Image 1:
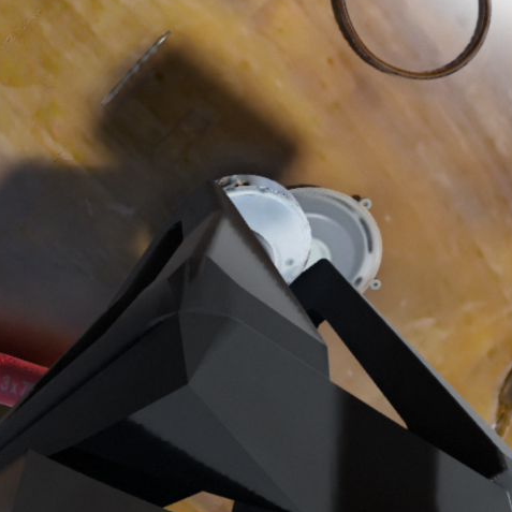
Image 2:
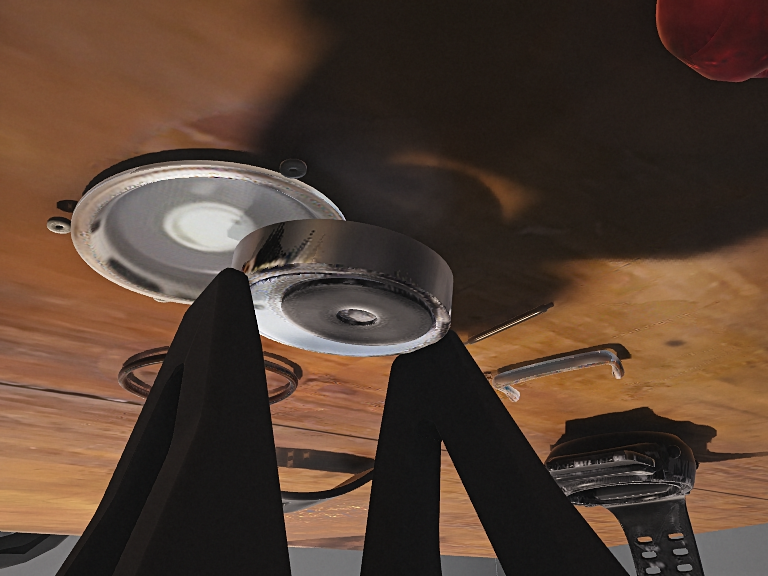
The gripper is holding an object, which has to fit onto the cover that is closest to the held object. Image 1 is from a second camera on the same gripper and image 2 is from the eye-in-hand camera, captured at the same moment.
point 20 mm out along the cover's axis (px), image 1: (314, 300)
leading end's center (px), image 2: (343, 274)
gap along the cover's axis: 4 mm
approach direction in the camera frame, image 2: [-0.04, -0.91, 0.41]
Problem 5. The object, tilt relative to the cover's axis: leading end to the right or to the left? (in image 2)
right
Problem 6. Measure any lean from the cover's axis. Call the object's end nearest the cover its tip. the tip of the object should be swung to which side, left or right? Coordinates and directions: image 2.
left
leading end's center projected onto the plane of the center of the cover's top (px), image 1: (240, 230)
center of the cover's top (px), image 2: (213, 235)
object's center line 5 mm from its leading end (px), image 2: (339, 303)
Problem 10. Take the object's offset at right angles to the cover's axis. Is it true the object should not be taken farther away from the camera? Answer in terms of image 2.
Yes
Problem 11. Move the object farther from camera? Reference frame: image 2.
No
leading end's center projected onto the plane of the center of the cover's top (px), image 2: (342, 252)
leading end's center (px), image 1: (240, 236)
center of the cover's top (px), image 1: (305, 262)
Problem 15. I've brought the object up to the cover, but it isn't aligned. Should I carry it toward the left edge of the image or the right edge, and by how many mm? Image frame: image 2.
The left edge, 20 mm
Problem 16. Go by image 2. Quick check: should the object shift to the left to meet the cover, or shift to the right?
It should shift to the left.
